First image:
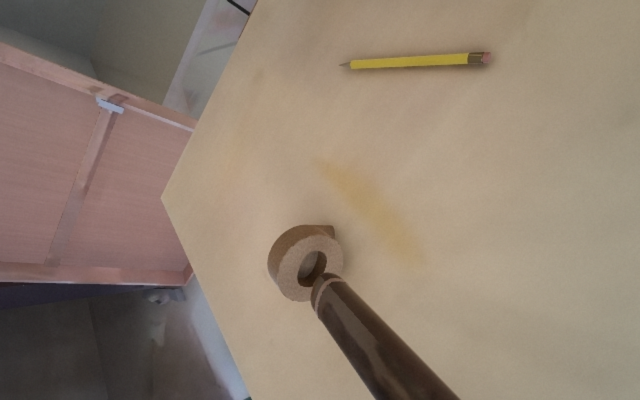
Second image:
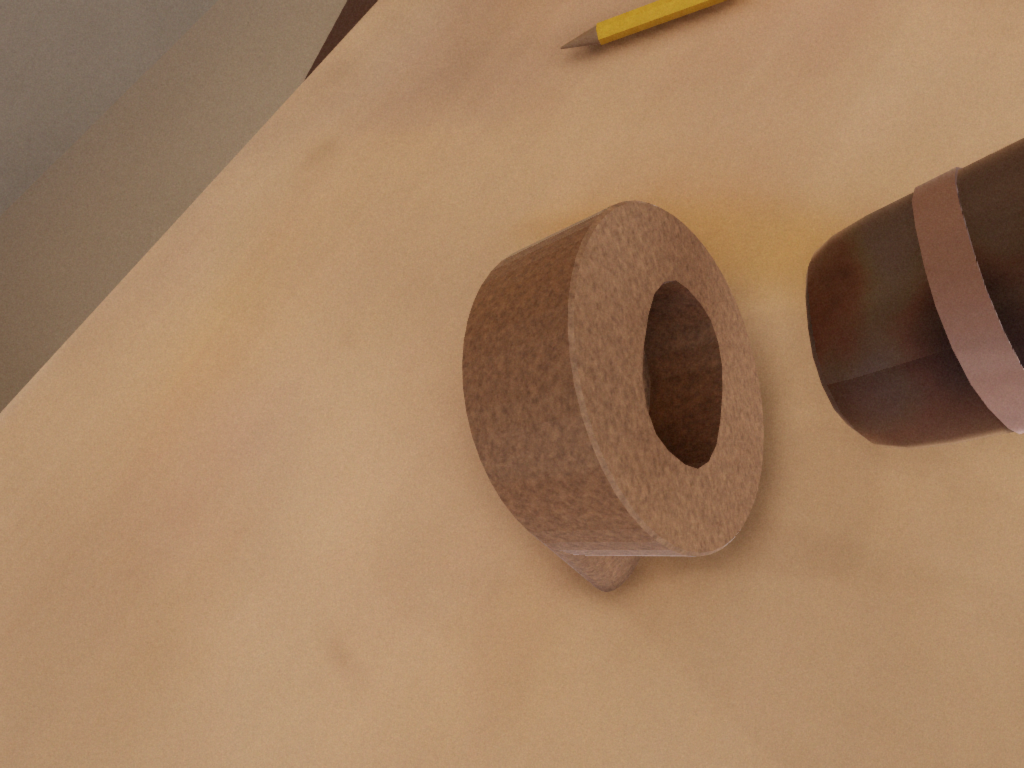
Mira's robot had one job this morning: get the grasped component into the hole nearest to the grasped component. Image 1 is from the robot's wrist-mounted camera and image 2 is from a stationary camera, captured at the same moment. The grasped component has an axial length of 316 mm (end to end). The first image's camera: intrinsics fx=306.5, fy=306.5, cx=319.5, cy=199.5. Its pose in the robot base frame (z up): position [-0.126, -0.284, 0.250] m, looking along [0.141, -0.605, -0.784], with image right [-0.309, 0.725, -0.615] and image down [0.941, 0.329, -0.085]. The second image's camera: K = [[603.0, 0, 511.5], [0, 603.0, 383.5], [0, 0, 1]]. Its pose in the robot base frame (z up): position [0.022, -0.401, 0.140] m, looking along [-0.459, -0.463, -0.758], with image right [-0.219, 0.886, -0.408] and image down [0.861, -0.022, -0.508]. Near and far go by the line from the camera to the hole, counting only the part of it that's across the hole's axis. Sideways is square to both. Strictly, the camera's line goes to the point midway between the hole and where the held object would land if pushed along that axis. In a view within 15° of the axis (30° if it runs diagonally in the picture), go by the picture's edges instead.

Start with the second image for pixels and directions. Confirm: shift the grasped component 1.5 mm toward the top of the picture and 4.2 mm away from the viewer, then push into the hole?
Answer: No. Tilt the grasped component's tail end 8 degrees toward the bottom of the picture and 5 degrees away from the viewer, pivoting on its leading end. Then make that move, and slide it straight in.
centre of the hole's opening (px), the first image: (312, 269)
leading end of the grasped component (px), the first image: (323, 289)
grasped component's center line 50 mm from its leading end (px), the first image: (355, 327)
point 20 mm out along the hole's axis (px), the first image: (324, 281)
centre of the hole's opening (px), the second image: (686, 371)
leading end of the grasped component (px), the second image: (843, 346)
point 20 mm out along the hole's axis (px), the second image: (806, 344)
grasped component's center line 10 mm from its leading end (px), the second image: (924, 318)
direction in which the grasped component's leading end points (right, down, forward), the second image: [-0.60, 0.31, 0.74]
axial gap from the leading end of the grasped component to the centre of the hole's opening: 25.9 mm
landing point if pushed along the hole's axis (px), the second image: (676, 382)
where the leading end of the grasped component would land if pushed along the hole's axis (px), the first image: (308, 273)
